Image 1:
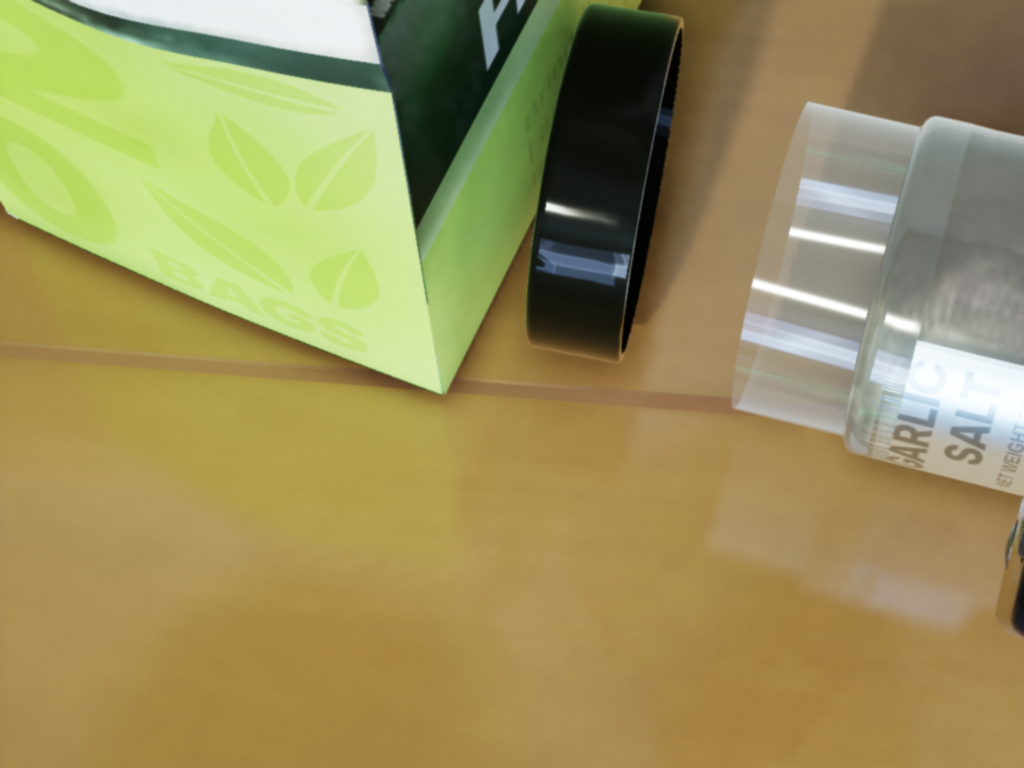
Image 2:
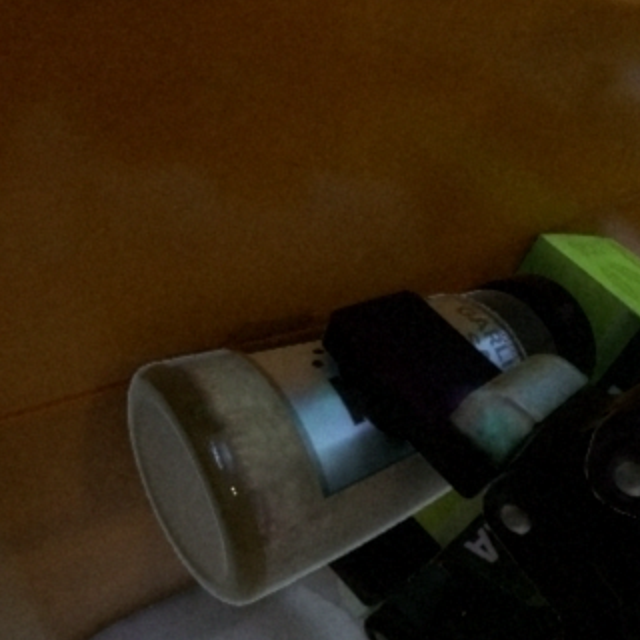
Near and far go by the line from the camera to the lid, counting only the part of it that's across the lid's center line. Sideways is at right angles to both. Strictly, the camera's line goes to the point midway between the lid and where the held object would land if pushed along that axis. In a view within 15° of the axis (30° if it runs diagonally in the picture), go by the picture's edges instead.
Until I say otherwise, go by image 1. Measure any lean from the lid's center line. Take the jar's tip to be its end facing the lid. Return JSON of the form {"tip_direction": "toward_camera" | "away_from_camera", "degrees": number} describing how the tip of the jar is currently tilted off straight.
{"tip_direction": "away_from_camera", "degrees": 5}

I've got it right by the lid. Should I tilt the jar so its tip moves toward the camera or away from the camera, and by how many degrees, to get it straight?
Tip toward the camera, 5°

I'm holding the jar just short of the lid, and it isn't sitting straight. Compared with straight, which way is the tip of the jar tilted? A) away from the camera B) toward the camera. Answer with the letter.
A

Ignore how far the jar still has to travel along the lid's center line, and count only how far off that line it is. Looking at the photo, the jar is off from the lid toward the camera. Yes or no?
Yes

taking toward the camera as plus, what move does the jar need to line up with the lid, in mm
-7 mm

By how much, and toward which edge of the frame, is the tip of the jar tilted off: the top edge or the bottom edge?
3° toward the top edge

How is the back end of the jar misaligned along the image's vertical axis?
Tilted down

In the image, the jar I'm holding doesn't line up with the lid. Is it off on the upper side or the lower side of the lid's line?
lower

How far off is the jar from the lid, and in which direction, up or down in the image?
5 mm down

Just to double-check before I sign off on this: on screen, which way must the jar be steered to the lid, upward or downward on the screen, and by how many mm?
Upward, 5 mm
